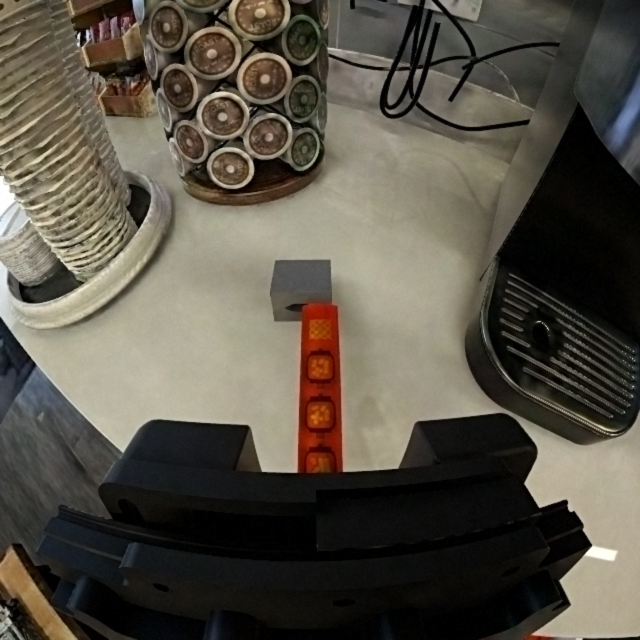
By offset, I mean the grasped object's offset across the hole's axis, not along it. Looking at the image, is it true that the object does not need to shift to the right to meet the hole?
Yes
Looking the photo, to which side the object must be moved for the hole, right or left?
Left
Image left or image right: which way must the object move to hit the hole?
Image left
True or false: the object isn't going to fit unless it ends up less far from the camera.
False
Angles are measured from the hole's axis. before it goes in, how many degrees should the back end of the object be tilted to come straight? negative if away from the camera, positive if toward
+10°
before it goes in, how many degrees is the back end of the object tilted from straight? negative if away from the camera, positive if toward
-10°
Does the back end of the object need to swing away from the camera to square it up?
No
